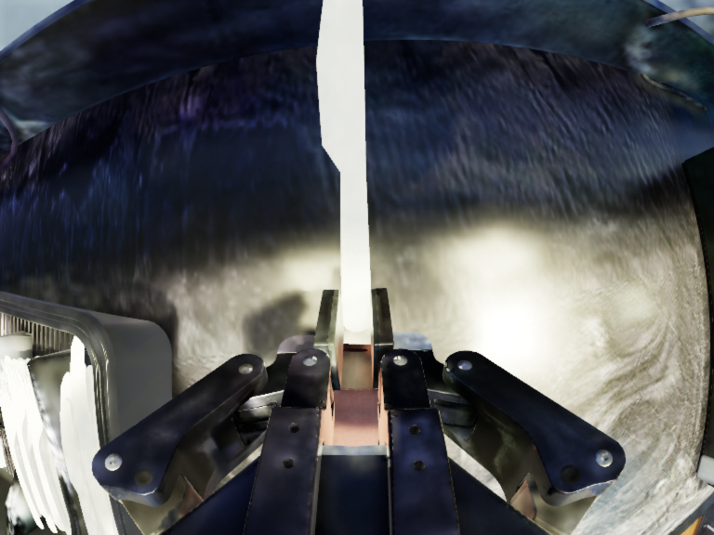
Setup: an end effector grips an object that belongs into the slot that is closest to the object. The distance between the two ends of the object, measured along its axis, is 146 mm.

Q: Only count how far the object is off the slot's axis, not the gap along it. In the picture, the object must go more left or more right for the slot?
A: More left
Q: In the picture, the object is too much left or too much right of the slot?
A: Too much right
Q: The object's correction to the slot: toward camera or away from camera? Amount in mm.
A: Toward camera, 4.1 mm.
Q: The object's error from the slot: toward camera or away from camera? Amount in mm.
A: Away from camera, 4.1 mm.
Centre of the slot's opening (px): (352, 350)
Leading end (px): (357, 331)
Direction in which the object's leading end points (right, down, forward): [0.05, 0.90, 0.43]
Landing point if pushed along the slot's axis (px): (356, 344)
